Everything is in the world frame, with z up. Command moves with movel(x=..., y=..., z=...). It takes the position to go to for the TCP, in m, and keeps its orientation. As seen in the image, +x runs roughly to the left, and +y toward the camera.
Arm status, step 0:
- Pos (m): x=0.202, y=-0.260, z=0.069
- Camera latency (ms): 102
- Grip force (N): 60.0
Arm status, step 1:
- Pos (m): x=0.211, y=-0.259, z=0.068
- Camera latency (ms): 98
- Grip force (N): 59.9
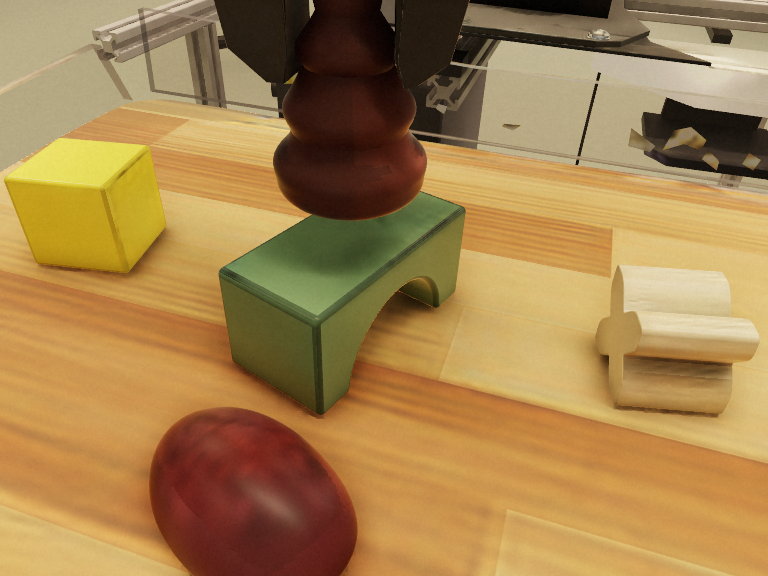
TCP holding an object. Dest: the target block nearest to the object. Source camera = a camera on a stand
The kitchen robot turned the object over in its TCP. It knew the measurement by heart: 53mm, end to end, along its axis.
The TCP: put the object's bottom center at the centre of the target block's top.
movel(x=0.210, y=-0.261, z=0.055)
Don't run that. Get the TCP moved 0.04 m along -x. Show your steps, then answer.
Now at x=0.211, y=-0.259, z=0.068
Move by x=-0.040, y=0.000, z=0.000
x: 0.211 - 0.040 = 0.171
y: -0.259 + 0.000 = -0.259
z: 0.068 + 0.000 = 0.068
Final answer: movel(x=0.171, y=-0.259, z=0.068)
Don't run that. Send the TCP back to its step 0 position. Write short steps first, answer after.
Now at x=0.211, y=-0.259, z=0.068
Move by x=-0.009, y=-0.001, z=0.001
x: 0.211 - 0.009 = 0.202
y: -0.259 - 0.001 = -0.260
z: 0.068 + 0.001 = 0.069
Final answer: movel(x=0.202, y=-0.260, z=0.069)
